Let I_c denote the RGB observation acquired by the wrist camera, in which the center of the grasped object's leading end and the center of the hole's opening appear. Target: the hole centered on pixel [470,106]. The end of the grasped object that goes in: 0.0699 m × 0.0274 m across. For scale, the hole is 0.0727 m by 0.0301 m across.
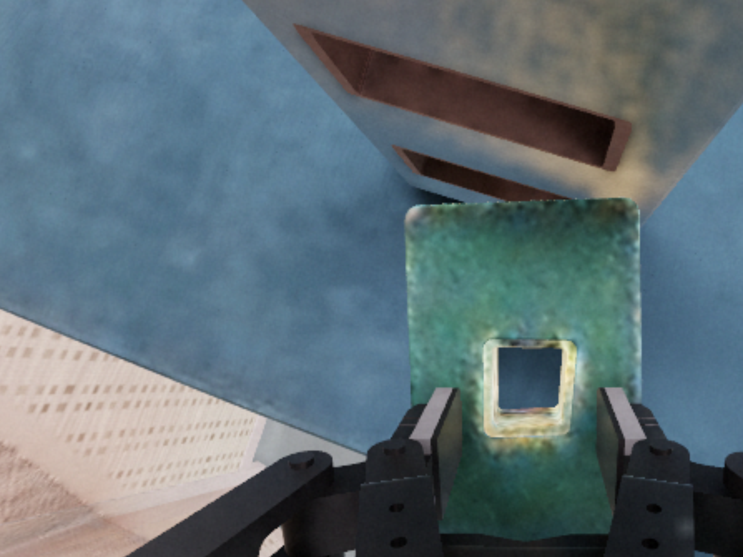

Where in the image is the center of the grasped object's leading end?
(522, 205)
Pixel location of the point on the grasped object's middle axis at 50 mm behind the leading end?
(526, 362)
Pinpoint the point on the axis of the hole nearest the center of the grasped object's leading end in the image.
(456, 154)
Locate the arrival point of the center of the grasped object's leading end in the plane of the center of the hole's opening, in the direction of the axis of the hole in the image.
(534, 167)
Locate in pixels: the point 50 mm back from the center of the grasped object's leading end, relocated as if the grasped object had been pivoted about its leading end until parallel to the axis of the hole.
(475, 356)
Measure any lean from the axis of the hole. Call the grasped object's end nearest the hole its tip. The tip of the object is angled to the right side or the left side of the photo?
It is angled to the left side.
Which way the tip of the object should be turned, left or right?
It should be turned to the right.
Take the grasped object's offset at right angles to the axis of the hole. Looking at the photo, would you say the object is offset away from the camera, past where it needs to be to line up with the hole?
Yes
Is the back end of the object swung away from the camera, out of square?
Yes
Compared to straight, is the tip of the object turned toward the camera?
Yes
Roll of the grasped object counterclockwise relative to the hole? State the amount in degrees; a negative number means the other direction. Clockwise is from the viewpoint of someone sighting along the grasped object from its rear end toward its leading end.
-3
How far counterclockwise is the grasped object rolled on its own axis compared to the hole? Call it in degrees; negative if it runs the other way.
-3
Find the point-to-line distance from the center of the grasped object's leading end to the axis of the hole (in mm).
36.6 mm
